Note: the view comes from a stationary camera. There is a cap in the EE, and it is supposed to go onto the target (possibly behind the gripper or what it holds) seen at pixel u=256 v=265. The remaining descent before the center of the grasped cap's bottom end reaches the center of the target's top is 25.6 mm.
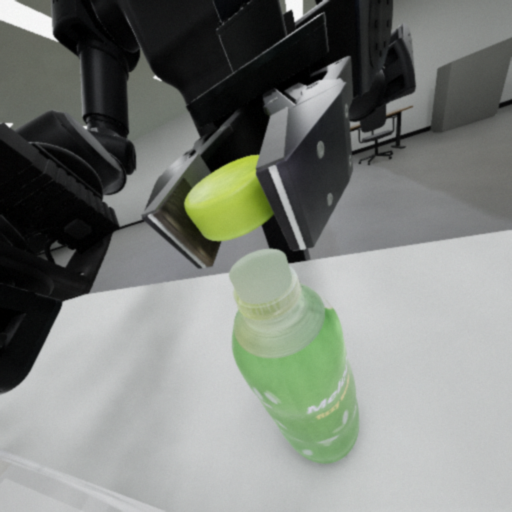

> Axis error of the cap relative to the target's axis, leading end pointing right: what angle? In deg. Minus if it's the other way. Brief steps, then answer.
Leading end at (240, 209)
10 mm back along its center line: (226, 183)
If it were straight, that would be at (229, 180)
The difference has a component of 4.1 px left
At about 3.2 px/mm, that's 4.1 / 3.2 = 1.3 mm
Its tail end leans asin(1.3 / 10) = 7° that way, so its leading end points right
=> +7
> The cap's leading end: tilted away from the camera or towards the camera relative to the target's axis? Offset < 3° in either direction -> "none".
Away
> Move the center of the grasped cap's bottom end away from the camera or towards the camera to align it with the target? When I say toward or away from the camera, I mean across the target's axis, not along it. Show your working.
Leading end at (240, 209), target at (256, 265)
Gap along the axis ≈ 25.6 mm
Pushed straight on, it lands at (263, 268)
Its miss has a component of 5.5 px towards the camera
Scale that way ≈ 1.26 px/mm
Offset = 5.5 / 1.26 = 4.4 mm
=> Away
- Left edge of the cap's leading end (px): (202, 230)
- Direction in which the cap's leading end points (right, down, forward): [0.40, 0.66, 0.64]
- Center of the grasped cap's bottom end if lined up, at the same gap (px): (234, 209)
